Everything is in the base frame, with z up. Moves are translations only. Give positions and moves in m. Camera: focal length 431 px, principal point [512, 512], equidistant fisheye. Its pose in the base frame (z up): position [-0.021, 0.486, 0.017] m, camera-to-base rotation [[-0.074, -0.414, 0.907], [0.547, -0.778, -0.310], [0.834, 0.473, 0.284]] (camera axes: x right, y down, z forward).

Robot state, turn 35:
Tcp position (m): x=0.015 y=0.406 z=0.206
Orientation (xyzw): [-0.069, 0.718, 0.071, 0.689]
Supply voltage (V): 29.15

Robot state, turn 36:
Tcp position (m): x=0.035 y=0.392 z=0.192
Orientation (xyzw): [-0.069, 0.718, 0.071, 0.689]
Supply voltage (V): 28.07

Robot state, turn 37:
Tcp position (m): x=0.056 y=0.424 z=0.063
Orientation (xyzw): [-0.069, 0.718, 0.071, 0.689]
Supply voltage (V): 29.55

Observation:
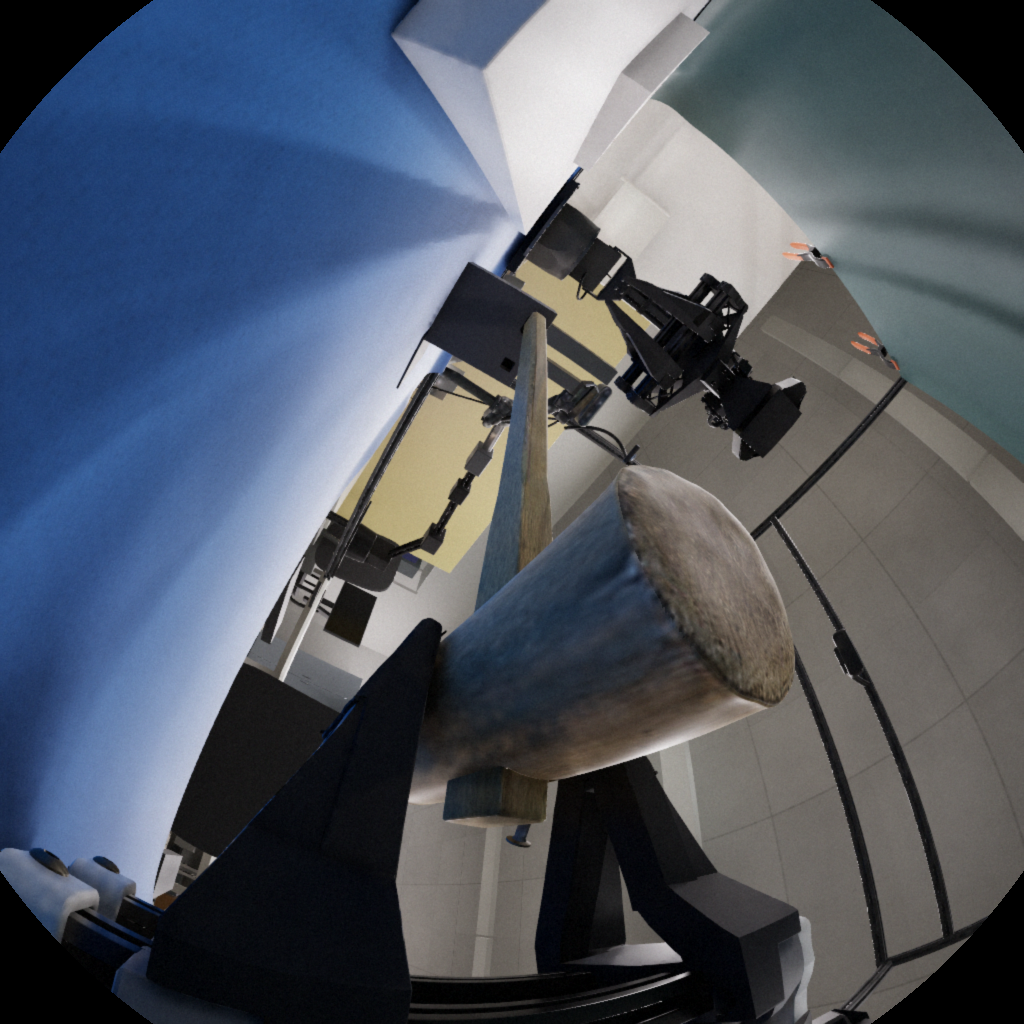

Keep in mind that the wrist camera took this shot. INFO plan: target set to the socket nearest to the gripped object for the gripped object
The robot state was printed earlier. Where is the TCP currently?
x=0.056 y=0.424 z=0.063
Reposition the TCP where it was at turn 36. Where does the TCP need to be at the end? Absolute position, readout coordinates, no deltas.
x=0.035 y=0.392 z=0.192
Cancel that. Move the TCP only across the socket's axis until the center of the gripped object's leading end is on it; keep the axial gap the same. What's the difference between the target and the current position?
x=0.001 y=-0.006 z=0.001
